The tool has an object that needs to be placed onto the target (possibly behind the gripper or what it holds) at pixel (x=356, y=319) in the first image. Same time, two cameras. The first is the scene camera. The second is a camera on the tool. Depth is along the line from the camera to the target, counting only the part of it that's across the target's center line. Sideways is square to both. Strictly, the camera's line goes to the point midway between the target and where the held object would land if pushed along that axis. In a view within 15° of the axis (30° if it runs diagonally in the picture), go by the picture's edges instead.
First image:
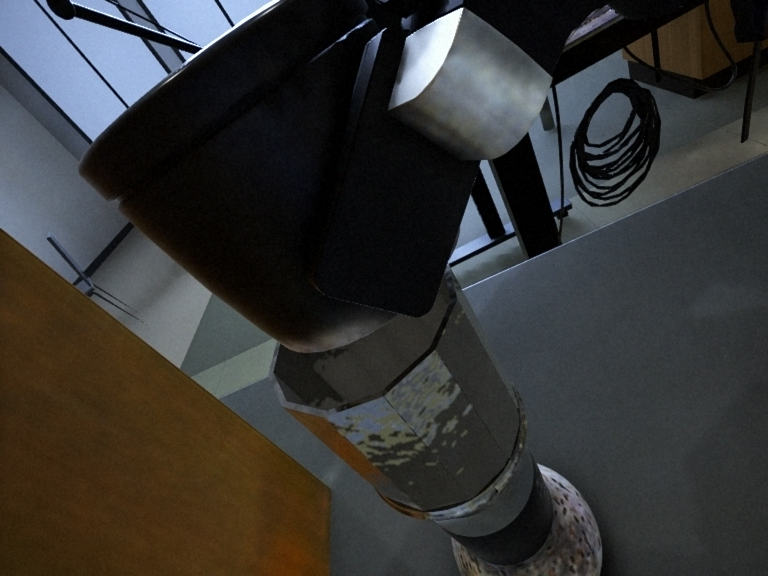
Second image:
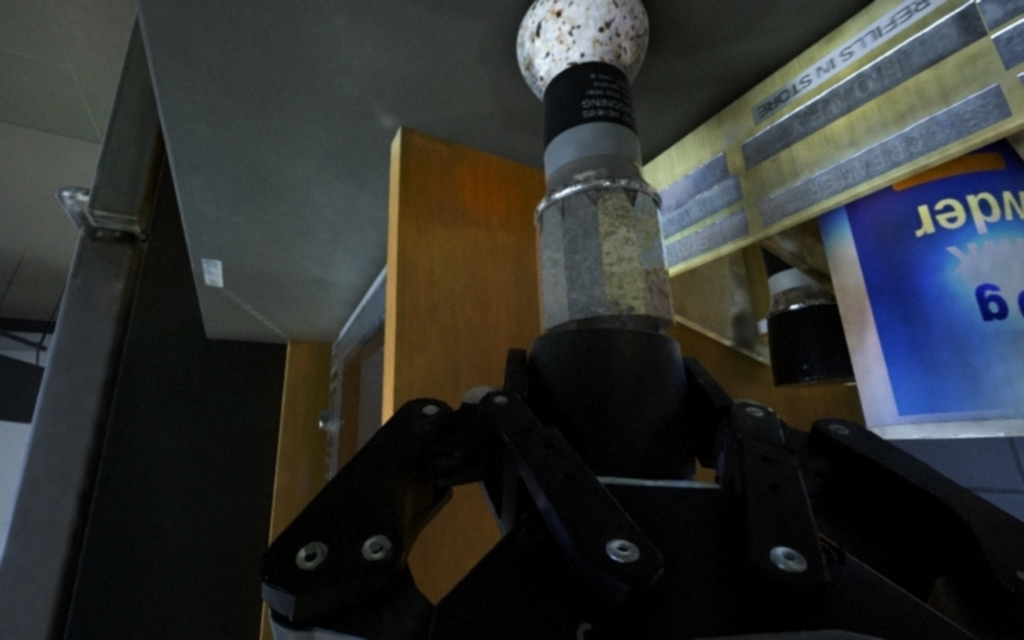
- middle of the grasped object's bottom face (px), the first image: (364, 270)
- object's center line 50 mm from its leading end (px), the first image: (213, 72)
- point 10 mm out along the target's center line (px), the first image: (334, 290)
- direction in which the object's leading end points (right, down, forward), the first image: [0.53, 0.70, 0.49]
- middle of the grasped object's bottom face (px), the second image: (602, 344)
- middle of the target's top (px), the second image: (607, 333)
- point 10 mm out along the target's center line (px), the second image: (609, 359)
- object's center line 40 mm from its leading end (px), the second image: (603, 461)
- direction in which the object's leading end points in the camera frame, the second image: [0.05, -0.97, 0.25]
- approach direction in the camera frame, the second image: [-0.04, -0.96, 0.27]
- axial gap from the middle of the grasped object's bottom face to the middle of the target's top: 6.2 mm
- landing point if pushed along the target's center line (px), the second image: (601, 327)
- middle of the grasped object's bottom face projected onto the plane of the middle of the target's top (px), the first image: (376, 288)
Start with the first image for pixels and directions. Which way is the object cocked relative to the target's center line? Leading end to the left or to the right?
right
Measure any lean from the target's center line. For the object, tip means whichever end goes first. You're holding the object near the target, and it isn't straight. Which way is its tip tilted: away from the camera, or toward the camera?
toward
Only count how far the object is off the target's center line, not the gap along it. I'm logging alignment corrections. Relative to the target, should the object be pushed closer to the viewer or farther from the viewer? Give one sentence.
It should be pushed closer to the viewer.
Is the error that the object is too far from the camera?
Yes
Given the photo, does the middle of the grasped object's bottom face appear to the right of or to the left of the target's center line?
right
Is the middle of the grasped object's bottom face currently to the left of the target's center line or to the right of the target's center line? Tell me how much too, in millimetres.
right, 8.3 mm
